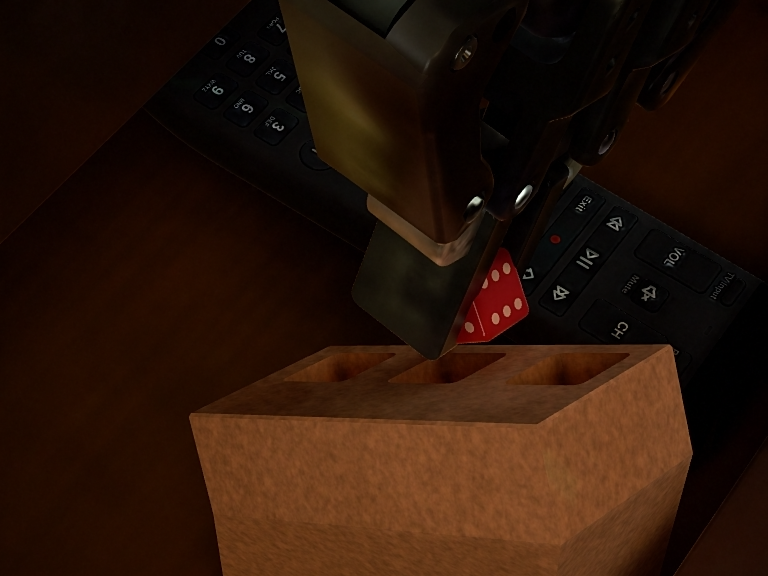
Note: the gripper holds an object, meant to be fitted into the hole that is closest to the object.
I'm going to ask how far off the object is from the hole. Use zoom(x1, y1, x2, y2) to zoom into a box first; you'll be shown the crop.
zoom(230, 170, 600, 540)
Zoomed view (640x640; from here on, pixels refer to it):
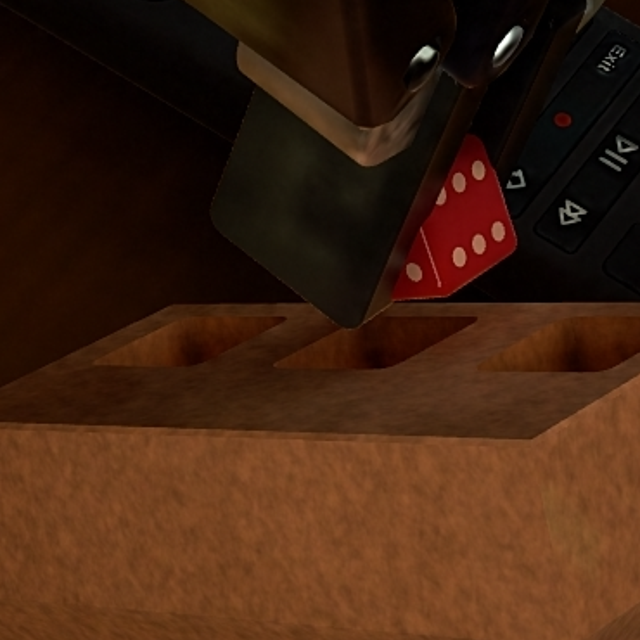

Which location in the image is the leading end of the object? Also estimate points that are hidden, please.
(438, 279)

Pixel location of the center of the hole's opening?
(376, 342)

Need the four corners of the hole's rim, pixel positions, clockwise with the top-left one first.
(265, 367), (364, 316), (486, 316), (388, 369)

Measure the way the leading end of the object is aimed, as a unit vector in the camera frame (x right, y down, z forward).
[0.31, 0.92, 0.22]

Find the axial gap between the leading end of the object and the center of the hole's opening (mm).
5.8

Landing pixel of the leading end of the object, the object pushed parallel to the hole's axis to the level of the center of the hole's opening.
(449, 330)

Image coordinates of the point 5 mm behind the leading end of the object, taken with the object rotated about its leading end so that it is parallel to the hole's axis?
(429, 234)

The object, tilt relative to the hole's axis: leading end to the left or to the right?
right

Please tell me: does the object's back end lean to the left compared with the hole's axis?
yes

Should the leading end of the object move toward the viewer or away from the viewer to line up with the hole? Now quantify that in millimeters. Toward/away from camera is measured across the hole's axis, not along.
1.8 mm away

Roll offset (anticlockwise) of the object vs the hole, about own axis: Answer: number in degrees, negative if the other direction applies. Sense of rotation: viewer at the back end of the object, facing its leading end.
-1

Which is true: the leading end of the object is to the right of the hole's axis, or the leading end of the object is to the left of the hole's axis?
right

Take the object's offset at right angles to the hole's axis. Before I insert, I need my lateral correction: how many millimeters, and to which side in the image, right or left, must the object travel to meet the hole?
8.1 mm, left

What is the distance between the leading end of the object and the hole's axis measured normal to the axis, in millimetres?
8.3
